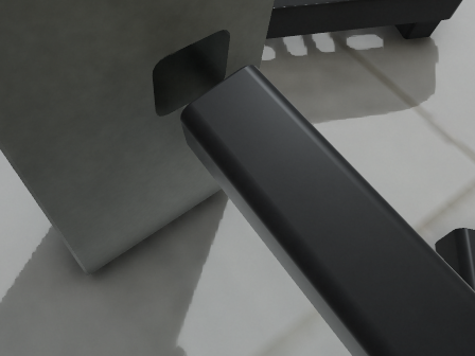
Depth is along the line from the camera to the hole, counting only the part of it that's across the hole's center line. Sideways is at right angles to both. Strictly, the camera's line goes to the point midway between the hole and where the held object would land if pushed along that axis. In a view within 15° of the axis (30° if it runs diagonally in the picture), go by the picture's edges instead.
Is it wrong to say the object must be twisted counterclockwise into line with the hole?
Yes

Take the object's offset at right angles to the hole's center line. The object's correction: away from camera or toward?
Away from the camera.

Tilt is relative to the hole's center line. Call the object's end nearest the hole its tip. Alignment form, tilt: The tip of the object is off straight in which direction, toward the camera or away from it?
The tip is off straight by 4° toward the camera.
